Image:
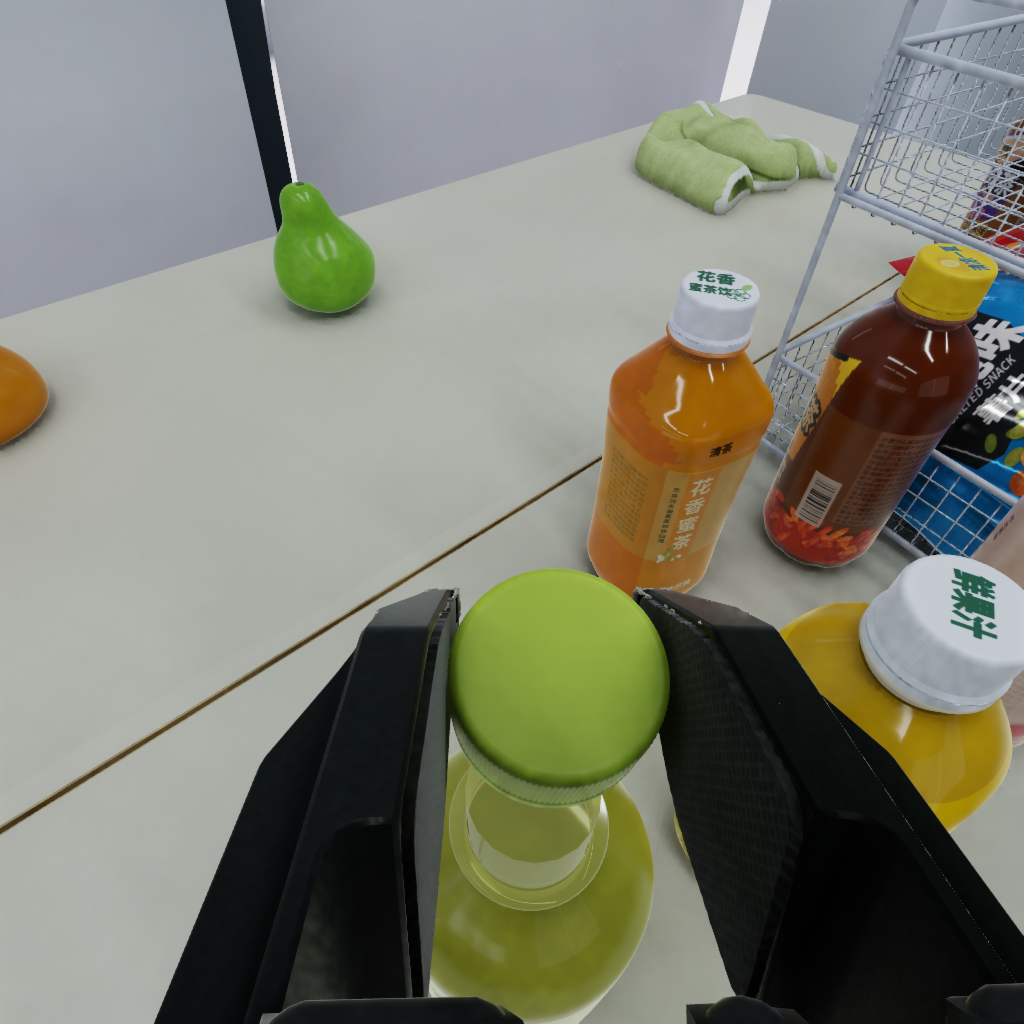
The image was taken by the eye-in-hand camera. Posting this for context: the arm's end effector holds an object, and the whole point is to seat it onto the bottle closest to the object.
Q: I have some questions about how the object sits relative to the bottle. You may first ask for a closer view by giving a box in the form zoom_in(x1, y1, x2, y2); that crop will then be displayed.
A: zoom_in(440, 490, 800, 850)
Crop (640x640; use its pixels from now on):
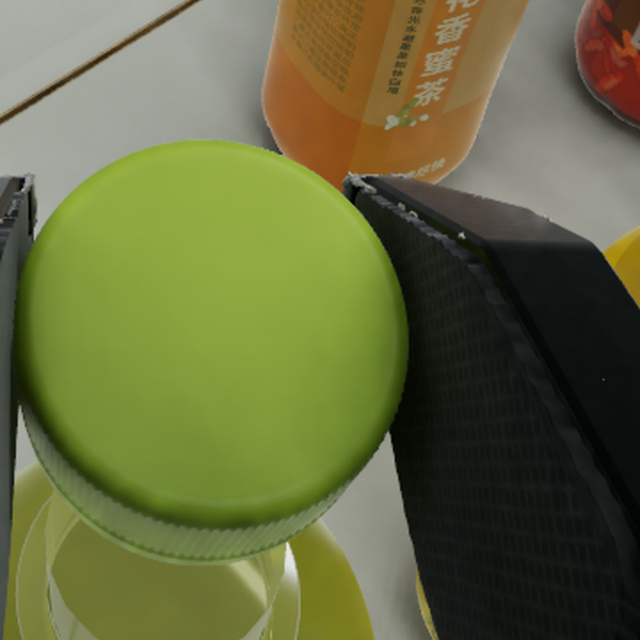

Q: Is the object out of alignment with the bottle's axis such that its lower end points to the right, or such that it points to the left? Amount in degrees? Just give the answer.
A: left, 2.1°

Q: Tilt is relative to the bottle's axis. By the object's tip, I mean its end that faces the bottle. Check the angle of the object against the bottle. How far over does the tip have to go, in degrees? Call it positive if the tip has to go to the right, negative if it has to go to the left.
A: +2.1°

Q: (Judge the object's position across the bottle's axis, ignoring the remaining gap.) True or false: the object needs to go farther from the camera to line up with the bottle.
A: False

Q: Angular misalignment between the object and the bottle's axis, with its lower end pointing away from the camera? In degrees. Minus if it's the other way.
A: 11.4

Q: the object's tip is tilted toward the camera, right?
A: no
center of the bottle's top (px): [166, 530]
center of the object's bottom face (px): [194, 378]
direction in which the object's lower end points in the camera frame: [-0.03, 0.51, 0.86]
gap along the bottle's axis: 26.8 mm
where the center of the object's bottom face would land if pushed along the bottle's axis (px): [177, 500]
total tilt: 11.6°
